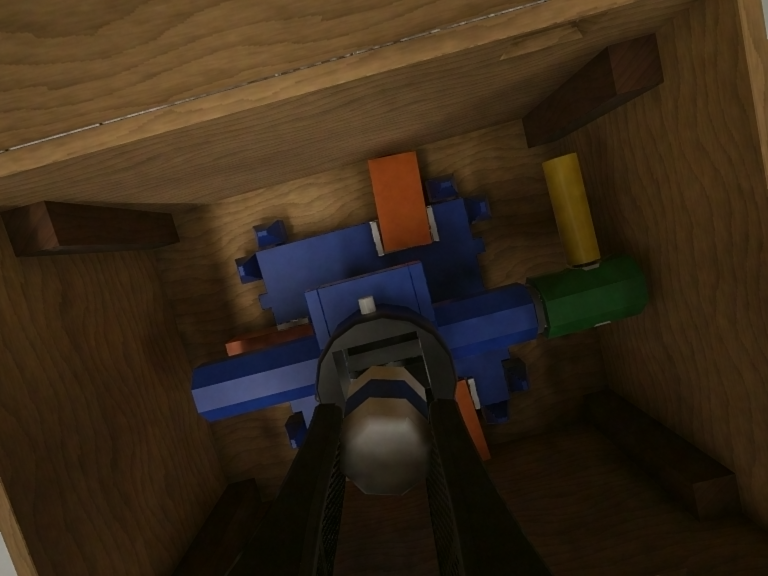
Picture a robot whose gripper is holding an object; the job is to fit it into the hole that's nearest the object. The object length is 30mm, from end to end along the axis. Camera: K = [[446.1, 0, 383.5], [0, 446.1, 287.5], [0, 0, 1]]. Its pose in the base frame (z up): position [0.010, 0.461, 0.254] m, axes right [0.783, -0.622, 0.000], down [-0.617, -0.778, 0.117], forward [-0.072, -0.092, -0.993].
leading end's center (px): [386, 397]
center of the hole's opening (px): [386, 385]
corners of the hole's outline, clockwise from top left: [331, 352], [417, 330], [440, 419], [356, 440]
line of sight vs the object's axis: 29°
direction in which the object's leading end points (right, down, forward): [0.01, -0.27, 0.96]
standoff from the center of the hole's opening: 9 mm
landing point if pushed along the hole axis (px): [386, 387]
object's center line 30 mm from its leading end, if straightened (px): [386, 443]

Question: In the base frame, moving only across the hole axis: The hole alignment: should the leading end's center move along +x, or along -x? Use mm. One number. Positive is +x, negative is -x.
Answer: 0

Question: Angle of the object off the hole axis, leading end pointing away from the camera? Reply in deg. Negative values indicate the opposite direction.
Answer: -9

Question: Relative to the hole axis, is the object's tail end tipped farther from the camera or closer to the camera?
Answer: farther

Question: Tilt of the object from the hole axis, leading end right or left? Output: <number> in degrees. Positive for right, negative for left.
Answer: +1

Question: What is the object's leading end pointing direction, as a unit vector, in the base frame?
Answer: [0.10, 0.11, -0.99]

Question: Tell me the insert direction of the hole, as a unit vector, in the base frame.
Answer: [0.00, 0.00, -1.00]

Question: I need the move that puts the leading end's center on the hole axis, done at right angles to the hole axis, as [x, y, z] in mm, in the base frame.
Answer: [0.3, 0.3, 0.0]
